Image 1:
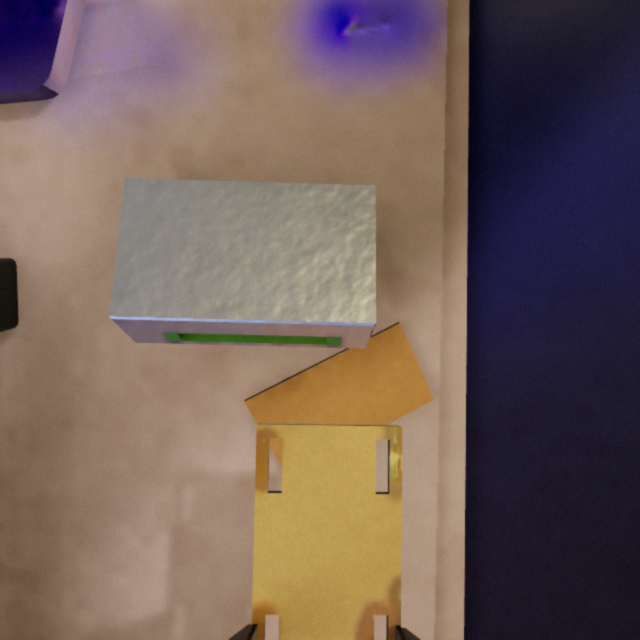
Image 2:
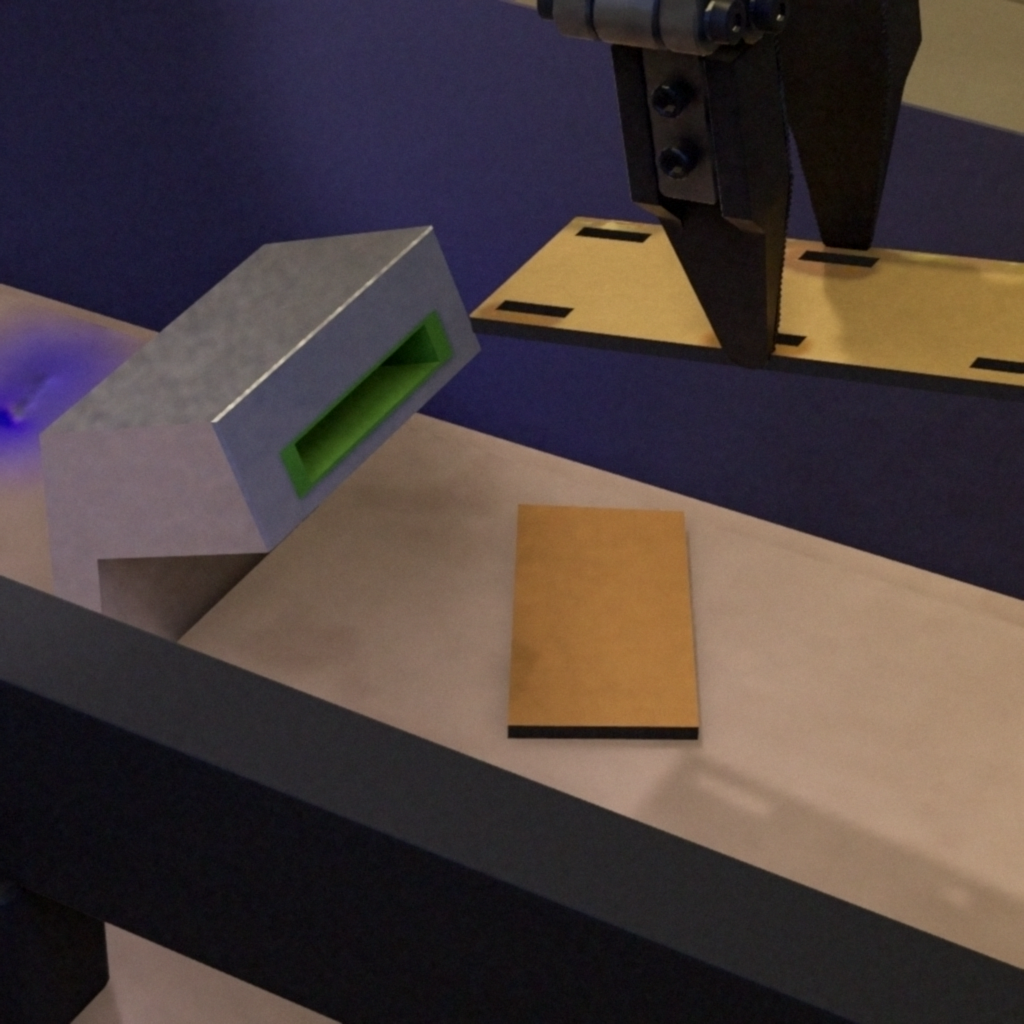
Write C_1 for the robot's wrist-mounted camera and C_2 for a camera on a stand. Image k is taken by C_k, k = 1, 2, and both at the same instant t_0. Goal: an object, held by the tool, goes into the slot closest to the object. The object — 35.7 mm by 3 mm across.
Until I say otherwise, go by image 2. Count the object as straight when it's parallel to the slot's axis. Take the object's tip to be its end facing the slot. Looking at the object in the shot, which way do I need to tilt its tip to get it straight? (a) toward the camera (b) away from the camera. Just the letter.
b
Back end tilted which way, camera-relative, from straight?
Away from the camera.
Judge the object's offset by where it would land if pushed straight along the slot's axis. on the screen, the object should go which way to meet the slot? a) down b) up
a
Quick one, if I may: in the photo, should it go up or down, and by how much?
Down, 18.9 mm
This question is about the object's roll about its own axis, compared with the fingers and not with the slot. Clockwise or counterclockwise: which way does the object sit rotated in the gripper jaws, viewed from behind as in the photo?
Clockwise
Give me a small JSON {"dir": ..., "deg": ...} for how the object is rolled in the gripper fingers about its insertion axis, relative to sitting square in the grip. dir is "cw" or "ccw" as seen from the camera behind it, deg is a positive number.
{"dir": "cw", "deg": 2.0}
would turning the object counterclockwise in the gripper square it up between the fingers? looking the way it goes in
yes
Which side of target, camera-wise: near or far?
Far.
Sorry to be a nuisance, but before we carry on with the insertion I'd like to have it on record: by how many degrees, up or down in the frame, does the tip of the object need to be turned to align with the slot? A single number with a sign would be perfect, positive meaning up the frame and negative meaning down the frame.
-10.3°
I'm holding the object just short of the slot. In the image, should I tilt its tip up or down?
Down
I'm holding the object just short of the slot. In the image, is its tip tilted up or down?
Up
